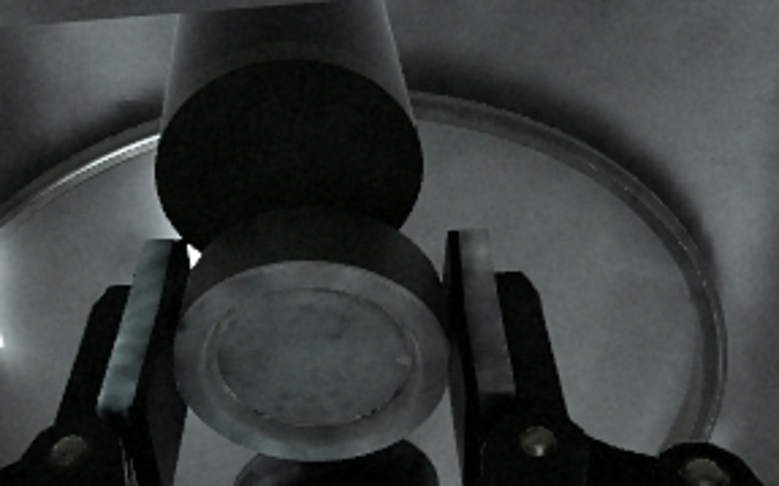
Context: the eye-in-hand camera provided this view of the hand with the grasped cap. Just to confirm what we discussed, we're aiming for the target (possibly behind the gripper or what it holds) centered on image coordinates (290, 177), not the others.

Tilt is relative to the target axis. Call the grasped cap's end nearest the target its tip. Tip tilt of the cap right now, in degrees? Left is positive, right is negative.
-6°

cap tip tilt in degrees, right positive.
6

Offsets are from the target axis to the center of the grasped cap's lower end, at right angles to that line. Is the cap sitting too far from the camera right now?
Yes

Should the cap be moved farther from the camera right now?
No

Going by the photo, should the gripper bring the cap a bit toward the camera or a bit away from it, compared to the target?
A bit toward the camera, 20.0 mm.

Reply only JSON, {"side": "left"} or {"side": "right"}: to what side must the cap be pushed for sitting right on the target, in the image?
{"side": "left"}
